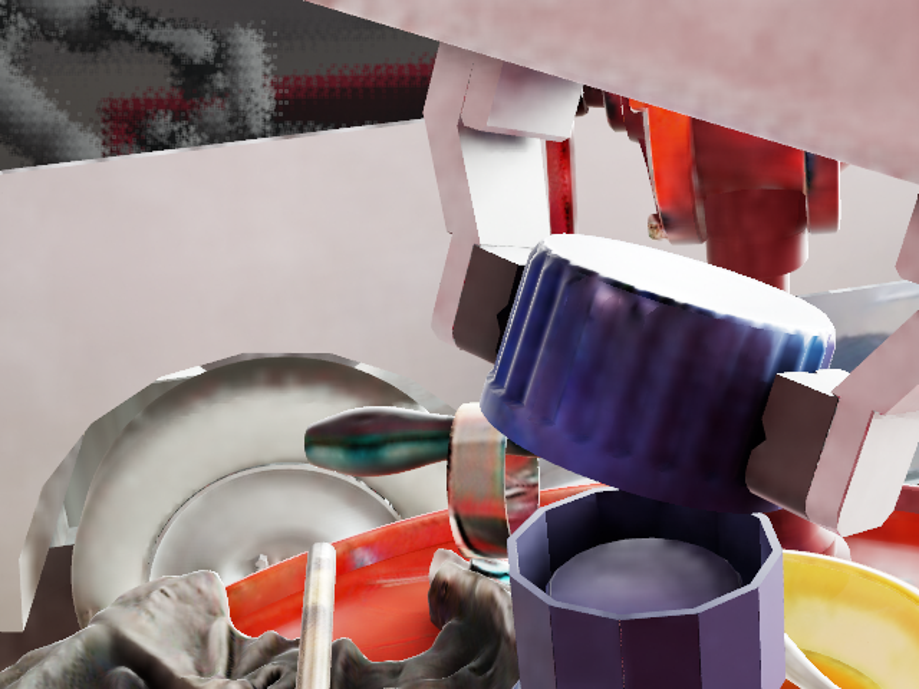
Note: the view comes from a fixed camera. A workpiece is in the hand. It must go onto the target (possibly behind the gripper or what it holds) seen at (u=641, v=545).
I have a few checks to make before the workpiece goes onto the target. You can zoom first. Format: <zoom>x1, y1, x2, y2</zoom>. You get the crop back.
<zoom>360, 159, 890, 689</zoom>
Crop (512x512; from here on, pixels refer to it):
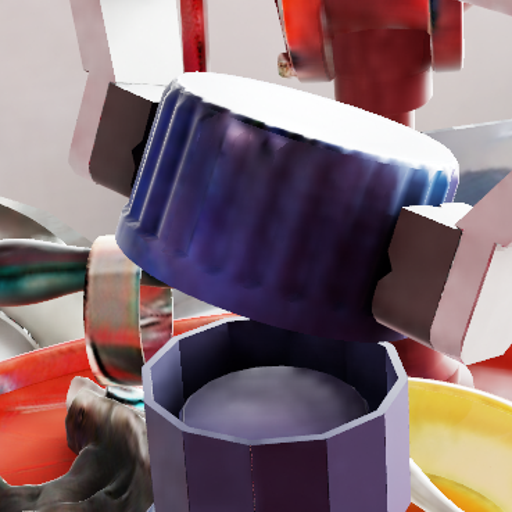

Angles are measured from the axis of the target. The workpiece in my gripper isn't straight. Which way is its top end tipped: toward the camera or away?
Away from the camera.

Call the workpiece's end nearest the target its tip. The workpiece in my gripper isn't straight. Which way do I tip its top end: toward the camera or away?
Toward the camera.

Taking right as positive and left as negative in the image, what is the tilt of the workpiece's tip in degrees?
-20°

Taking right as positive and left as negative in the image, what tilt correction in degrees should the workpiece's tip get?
20°
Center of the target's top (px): [271, 372]
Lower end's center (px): [265, 275]
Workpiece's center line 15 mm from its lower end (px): [293, 185]
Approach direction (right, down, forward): [0.10, 0.93, 0.35]
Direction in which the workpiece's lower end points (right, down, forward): [-0.26, 0.94, 0.23]
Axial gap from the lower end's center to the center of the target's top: 0.017 m
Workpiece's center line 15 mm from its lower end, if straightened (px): [259, 186]
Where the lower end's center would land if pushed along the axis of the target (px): [271, 372]
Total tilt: 22°
